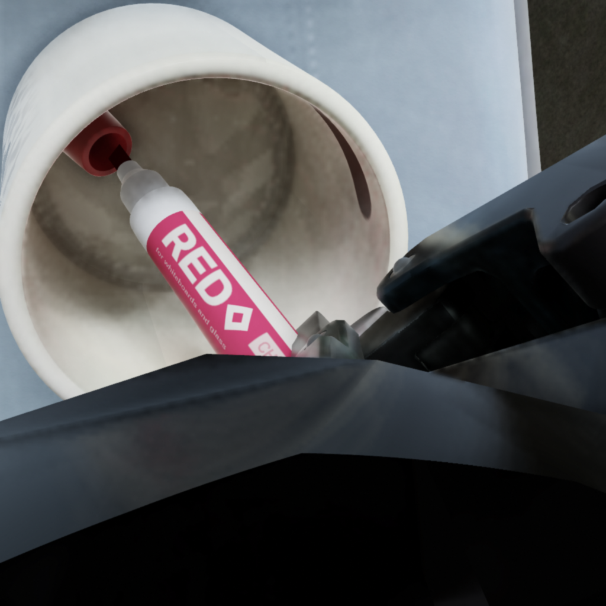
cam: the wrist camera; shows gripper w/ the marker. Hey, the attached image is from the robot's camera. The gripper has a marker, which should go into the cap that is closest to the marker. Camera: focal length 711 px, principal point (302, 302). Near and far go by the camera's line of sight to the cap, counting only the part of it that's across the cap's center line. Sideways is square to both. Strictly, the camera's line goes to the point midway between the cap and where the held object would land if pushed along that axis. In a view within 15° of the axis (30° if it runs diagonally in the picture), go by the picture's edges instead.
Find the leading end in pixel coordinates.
(117, 151)

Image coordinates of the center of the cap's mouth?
(108, 152)

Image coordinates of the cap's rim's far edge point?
(119, 163)

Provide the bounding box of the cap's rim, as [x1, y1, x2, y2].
[88, 132, 126, 171]

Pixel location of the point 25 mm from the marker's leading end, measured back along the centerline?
(161, 211)

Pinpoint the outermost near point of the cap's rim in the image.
(95, 140)

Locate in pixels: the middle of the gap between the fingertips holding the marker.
(304, 387)

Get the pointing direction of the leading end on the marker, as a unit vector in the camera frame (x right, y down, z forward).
[-0.56, -0.68, 0.47]

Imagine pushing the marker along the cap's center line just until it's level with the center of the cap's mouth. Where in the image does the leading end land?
(90, 126)

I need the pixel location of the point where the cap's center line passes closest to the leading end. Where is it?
(134, 176)

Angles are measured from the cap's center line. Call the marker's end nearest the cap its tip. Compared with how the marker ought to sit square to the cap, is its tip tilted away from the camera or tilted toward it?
Away from the camera

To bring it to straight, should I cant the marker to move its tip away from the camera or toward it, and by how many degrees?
Tip toward the camera, 2°

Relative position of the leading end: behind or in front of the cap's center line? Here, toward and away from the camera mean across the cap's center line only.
In front

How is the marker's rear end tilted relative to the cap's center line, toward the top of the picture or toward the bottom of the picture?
Down

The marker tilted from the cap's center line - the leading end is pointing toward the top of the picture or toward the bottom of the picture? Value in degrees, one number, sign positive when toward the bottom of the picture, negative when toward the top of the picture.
-8
